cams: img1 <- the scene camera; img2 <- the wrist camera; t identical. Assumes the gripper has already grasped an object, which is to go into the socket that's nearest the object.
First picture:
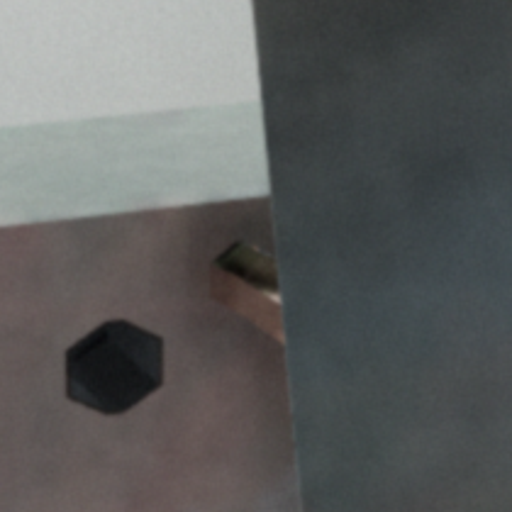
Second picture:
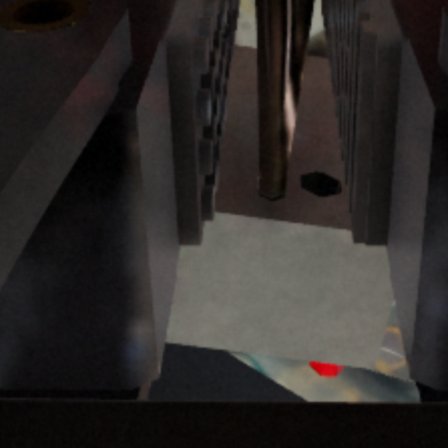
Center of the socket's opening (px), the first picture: (114, 367)
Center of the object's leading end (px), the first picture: (238, 275)
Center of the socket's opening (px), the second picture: (320, 184)
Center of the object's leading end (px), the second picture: (272, 192)
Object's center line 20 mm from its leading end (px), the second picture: (276, 89)
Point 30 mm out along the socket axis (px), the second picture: (352, 36)
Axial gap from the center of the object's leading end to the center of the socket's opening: 1.5 mm
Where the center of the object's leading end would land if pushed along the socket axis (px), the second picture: (270, 199)
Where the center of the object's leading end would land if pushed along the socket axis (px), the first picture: (230, 270)
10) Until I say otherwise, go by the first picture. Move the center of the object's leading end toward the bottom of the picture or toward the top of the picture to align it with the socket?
Down
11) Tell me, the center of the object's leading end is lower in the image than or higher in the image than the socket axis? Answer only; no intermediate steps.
Higher
